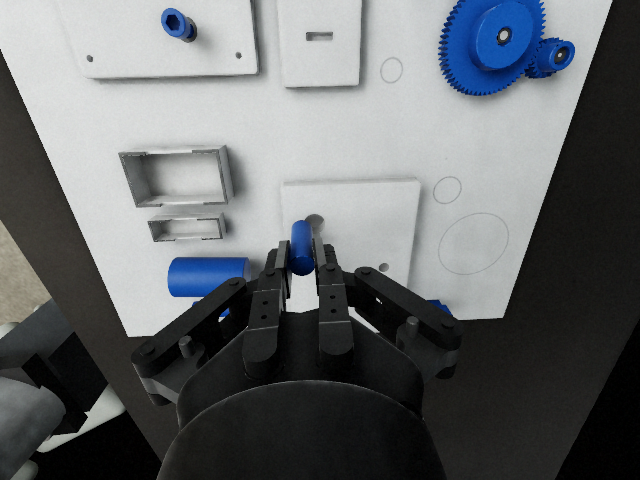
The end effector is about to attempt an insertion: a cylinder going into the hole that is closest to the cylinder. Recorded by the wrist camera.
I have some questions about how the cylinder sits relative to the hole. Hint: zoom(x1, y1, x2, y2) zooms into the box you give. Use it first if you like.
zoom(230, 200, 330, 300)
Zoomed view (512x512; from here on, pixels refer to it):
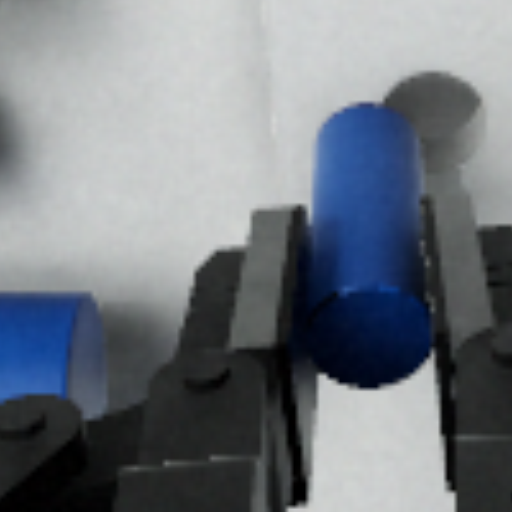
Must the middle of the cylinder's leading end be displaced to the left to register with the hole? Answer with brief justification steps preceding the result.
Leading end at [367, 148], hole at [433, 123]
Gap along the axis ≈ 2.9 mm
Pushed straight in, it lands at [367, 140]
Its miss has a component of 65.7 px to the left
Scale that way ≈ 6.49 px/mm
Offset = 65.7 / 6.49 = 10.1 mm
Answer: no
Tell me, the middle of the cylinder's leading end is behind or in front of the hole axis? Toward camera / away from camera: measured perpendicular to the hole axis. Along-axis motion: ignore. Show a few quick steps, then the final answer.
Leading end at [367, 148], hole at [433, 123]
Gap along the axis ≈ 2.9 mm
Pushed straight in, it lands at [367, 140]
Its miss has a component of 16.0 px away from the viewer
Scale that way ≈ 5.93 px/mm
Offset = 16.0 / 5.93 = 2.7 mm
Answer: behind
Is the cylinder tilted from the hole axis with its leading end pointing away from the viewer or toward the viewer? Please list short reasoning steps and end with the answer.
If it were straight, the cylinder would be seen about 25° from end-on
It's seen about 29° from end-on
Its tail end leans 29 - 25 = 4° away from the viewer, so its leading end points toward the viewer
Answer: toward
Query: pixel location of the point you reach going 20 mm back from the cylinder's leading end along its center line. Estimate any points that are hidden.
[368, 217]
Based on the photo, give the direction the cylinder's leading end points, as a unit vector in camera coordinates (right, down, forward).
[-0.06, -0.52, 0.85]
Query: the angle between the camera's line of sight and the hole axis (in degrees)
24
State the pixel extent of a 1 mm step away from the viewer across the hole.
6.0
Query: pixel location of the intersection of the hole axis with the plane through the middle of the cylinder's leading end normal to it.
[433, 131]
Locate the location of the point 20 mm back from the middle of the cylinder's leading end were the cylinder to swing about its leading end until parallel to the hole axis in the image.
[365, 207]
